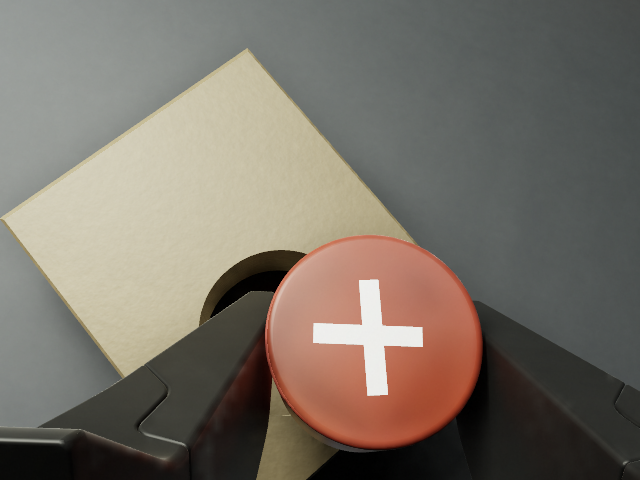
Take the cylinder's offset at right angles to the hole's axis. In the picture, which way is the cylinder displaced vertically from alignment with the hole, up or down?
Down
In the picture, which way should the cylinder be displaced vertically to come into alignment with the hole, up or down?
Up
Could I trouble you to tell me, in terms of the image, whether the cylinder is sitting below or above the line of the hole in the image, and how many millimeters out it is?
Below, 7.1 mm
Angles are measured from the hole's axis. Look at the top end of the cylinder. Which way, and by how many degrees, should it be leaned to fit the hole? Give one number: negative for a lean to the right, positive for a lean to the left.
-3°
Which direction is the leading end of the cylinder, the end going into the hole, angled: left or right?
right
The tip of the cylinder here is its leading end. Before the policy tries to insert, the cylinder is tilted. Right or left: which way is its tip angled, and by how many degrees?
Right, 3 degrees
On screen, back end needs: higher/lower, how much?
Lower, 4°
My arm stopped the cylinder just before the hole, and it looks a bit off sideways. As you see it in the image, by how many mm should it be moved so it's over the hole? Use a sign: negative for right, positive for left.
+12.7 mm
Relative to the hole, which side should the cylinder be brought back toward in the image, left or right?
Left
